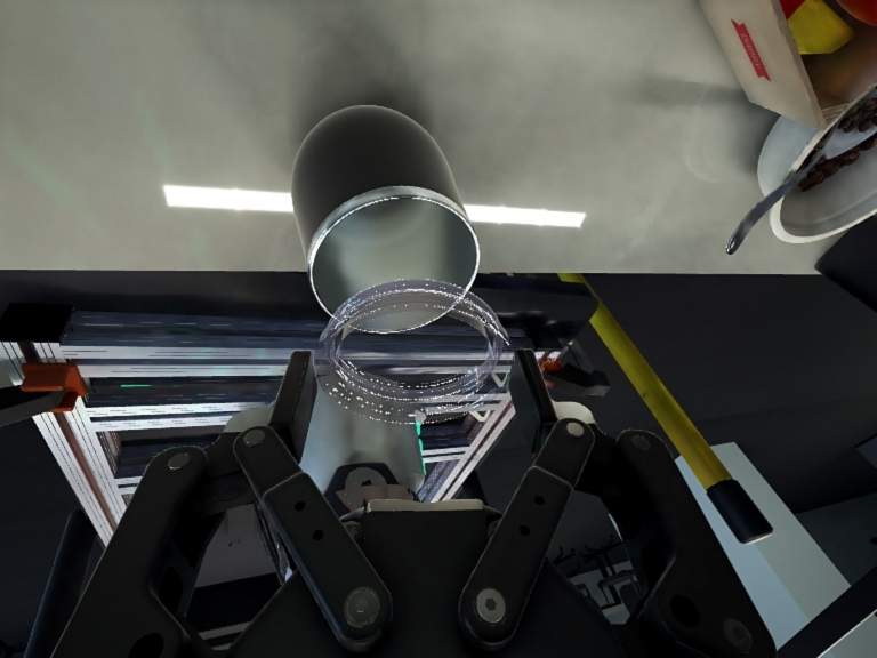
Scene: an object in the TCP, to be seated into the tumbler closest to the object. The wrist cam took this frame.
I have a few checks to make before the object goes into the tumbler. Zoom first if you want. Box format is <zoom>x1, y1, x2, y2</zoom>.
<zoom>230, 170, 520, 460</zoom>
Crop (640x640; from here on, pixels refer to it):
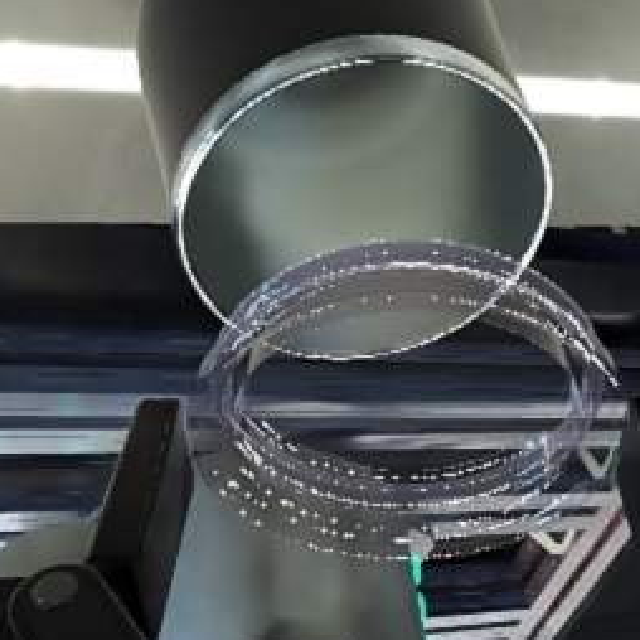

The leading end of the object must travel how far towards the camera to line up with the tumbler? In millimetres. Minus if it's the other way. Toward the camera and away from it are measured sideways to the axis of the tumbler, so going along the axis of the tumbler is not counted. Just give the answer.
8.8

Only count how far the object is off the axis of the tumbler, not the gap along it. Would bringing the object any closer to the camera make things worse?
No

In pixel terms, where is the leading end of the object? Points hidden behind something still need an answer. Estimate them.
[409, 376]

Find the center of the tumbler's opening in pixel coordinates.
[372, 229]

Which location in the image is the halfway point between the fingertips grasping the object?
[408, 391]

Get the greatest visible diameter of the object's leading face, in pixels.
369 px

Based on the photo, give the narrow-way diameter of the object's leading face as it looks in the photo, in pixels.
243 px

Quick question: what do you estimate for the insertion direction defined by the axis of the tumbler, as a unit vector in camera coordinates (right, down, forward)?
[-0.26, -0.71, 0.65]

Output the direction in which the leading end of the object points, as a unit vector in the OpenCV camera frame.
[-0.05, -0.74, 0.67]

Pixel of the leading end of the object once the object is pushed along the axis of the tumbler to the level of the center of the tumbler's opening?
[374, 261]
